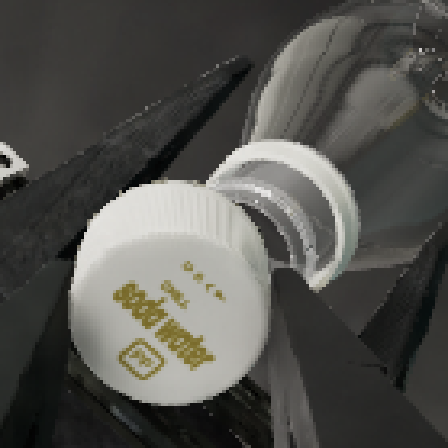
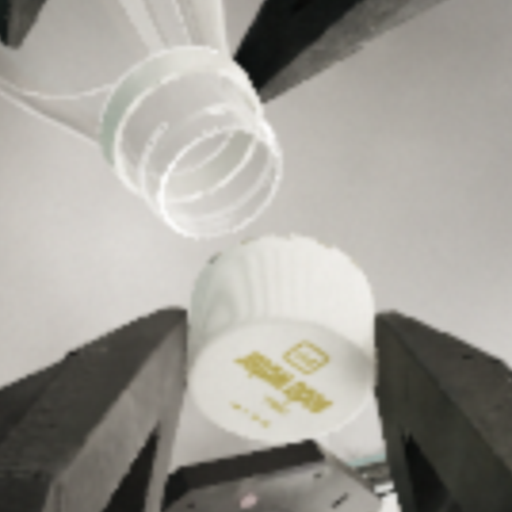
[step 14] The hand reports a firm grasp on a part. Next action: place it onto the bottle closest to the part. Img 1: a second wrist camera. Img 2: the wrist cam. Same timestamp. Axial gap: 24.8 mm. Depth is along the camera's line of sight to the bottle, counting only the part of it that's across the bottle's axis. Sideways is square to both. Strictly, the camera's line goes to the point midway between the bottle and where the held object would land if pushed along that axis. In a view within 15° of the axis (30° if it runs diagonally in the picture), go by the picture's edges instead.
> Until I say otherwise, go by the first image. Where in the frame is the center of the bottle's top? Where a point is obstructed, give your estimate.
(235, 257)
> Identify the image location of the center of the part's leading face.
(172, 268)
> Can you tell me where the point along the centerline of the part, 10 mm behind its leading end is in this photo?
(170, 297)
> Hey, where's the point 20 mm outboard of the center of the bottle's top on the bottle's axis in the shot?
(184, 300)
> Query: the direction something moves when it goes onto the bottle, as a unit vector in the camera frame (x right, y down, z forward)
[0.46, -0.27, 0.85]
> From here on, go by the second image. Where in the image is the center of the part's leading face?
(281, 303)
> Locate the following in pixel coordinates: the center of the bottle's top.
(221, 183)
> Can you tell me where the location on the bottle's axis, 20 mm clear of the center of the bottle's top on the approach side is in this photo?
(269, 251)
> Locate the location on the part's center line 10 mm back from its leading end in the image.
(281, 347)
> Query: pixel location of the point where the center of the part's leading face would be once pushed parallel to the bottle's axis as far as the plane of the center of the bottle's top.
(223, 217)
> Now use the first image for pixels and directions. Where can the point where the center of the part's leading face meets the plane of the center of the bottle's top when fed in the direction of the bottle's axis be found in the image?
(237, 217)
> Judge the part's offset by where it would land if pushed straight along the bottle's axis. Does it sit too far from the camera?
No.
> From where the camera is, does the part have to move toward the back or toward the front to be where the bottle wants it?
back
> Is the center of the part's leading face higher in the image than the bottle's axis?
Yes
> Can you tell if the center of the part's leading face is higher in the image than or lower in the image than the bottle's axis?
Higher
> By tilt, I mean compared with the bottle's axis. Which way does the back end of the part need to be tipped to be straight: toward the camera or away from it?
The back end needs to be tipped away from the camera.
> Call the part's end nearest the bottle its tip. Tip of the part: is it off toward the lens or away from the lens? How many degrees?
Away from the lens, 18°
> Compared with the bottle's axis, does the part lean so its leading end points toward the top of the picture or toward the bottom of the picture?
Up
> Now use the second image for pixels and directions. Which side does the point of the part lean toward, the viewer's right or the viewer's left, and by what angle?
The viewer's right, 23°
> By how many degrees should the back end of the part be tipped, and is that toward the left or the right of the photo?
23°, toward the right.
